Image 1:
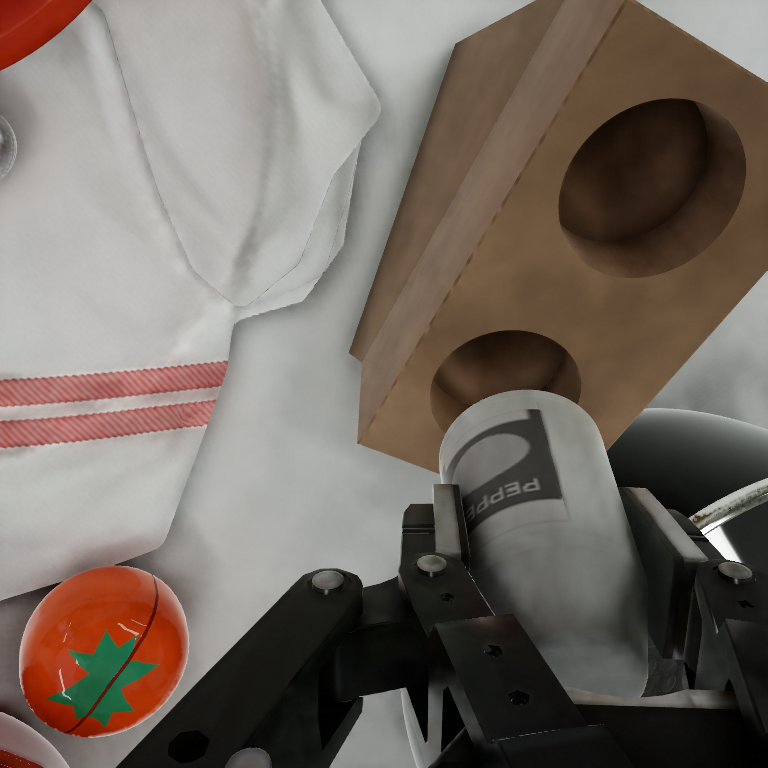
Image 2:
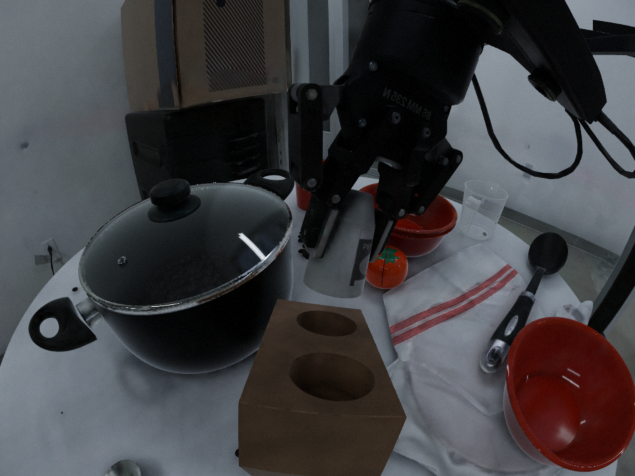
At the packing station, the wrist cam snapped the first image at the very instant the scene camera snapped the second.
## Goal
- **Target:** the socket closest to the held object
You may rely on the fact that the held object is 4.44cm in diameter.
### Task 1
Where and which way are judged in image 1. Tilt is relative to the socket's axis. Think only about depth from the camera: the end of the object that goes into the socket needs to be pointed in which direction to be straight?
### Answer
Toward the camera
